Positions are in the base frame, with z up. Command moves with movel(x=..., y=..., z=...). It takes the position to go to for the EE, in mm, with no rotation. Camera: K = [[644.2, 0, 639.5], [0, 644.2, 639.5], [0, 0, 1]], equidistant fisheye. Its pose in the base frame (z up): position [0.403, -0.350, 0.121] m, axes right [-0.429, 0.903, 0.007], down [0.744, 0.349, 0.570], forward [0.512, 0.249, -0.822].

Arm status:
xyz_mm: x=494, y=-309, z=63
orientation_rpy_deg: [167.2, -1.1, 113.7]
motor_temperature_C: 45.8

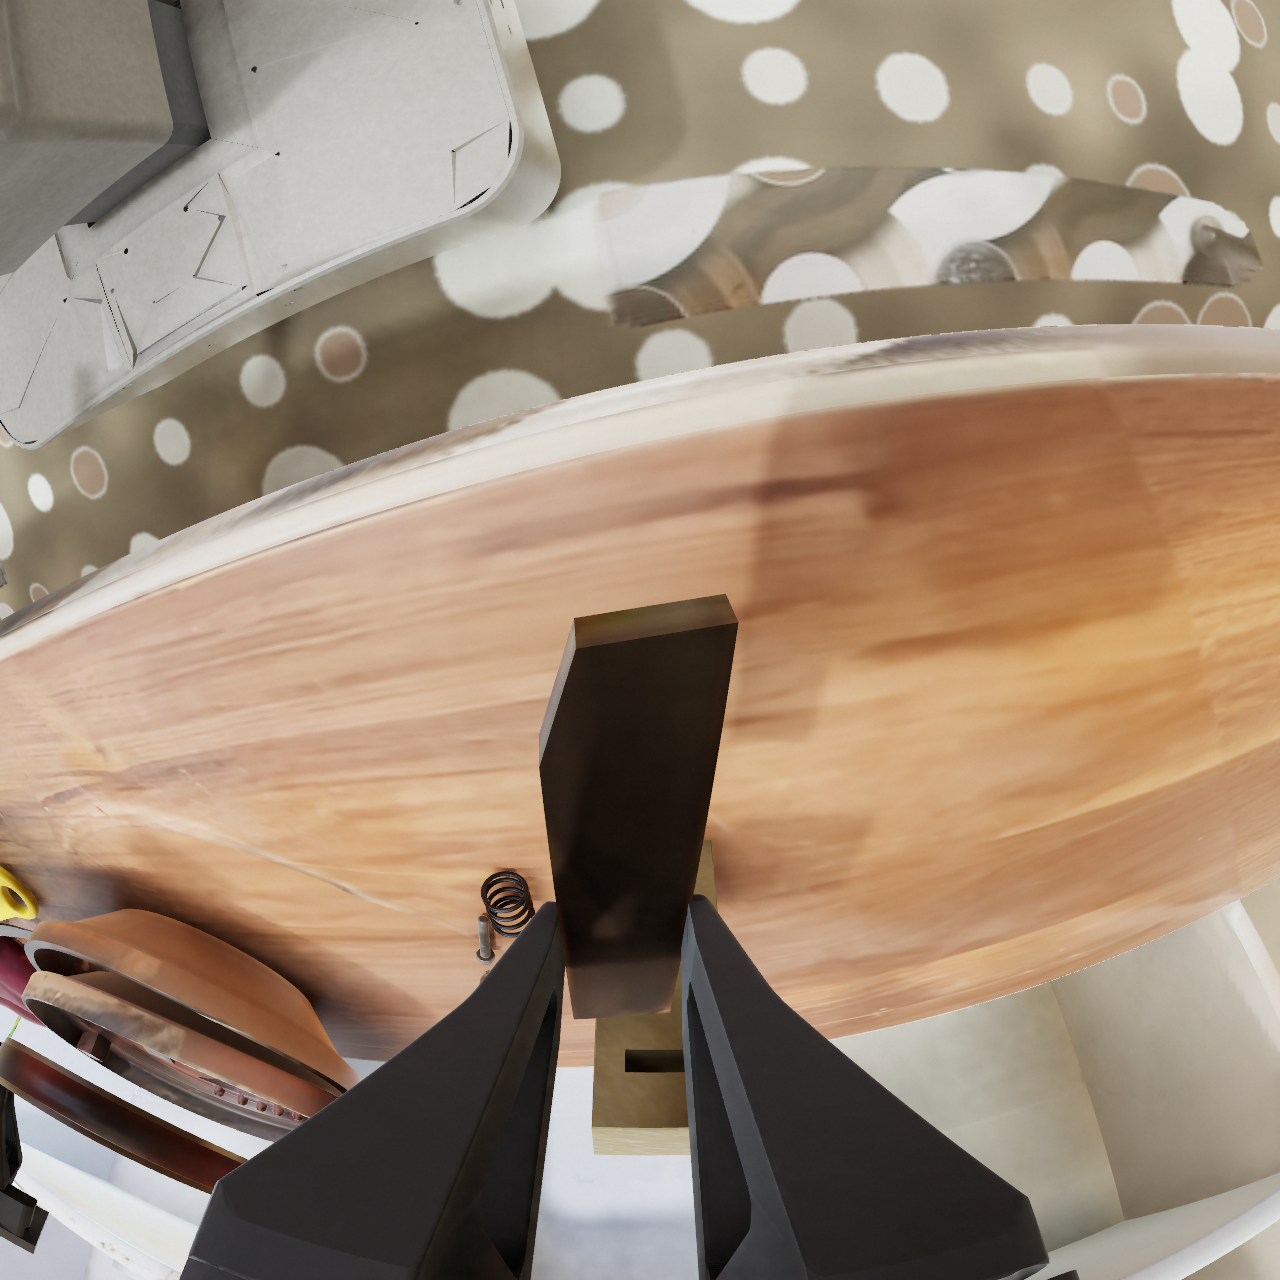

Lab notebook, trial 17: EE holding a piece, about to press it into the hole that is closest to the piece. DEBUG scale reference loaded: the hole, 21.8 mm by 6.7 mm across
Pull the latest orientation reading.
[167.2, -1.1, 113.7]
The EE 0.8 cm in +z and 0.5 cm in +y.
movel(x=494, y=-304, z=71)
